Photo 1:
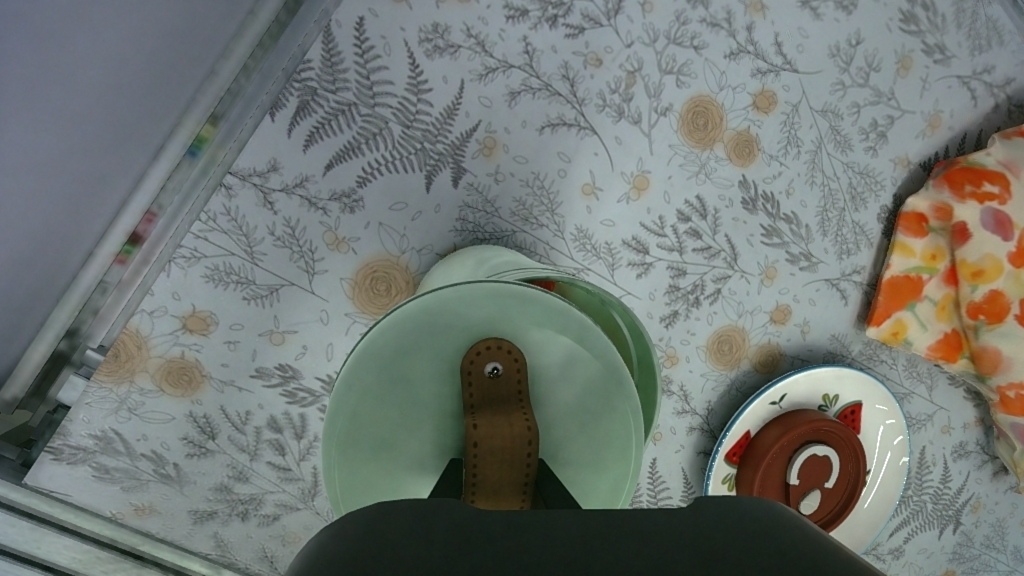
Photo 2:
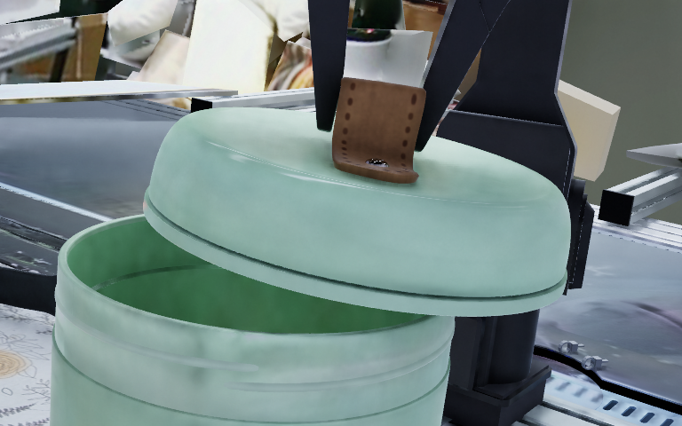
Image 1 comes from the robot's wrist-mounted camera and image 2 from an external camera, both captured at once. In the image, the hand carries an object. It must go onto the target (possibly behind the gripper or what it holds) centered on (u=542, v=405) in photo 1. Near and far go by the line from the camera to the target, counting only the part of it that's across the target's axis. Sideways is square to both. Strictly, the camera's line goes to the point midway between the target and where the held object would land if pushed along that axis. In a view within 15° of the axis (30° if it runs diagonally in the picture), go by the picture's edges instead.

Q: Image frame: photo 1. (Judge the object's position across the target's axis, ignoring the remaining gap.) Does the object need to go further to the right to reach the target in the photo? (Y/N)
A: Y

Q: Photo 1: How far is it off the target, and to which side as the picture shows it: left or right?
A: 23 mm to the left

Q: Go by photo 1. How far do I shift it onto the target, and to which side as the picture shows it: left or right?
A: 23 mm to the right

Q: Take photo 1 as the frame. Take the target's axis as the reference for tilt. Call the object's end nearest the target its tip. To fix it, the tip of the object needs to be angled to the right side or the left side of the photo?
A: It needs to be angled to the left side.
